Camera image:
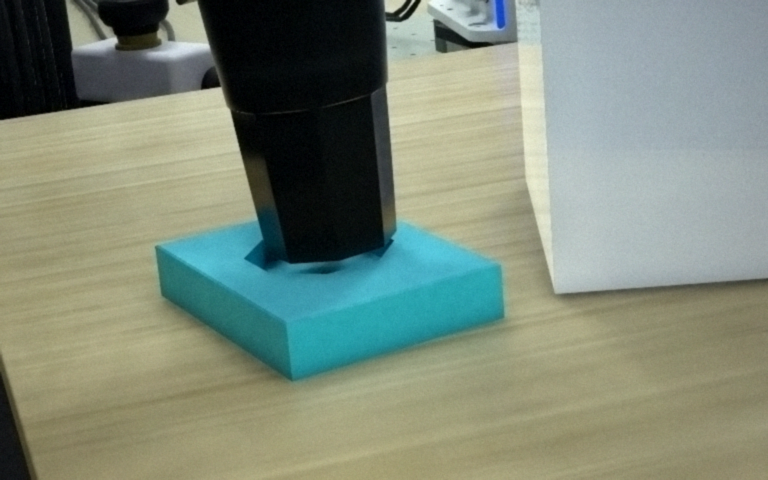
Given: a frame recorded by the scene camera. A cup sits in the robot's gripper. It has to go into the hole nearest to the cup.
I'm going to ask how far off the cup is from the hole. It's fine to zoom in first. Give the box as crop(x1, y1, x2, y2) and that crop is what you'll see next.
crop(90, 0, 480, 390)
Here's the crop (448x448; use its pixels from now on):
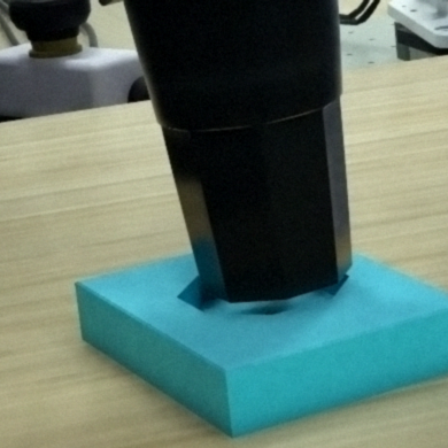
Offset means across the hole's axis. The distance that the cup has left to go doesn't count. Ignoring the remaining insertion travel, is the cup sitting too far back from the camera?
No.
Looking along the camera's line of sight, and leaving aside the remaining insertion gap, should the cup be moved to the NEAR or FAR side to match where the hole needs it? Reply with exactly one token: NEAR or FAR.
FAR
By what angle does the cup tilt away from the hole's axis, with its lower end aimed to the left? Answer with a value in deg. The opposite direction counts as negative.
-4
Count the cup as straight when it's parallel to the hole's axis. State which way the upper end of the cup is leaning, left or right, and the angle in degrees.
Left, 4 degrees
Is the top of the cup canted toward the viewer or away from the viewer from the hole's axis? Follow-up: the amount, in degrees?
2 deg away
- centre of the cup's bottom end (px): [278, 279]
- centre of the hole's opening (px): [263, 286]
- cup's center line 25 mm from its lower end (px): [267, 211]
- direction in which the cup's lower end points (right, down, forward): [0.15, 0.95, 0.28]
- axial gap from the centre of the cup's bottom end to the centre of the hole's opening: 3.3 mm
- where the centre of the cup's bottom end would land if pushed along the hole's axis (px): [279, 288]
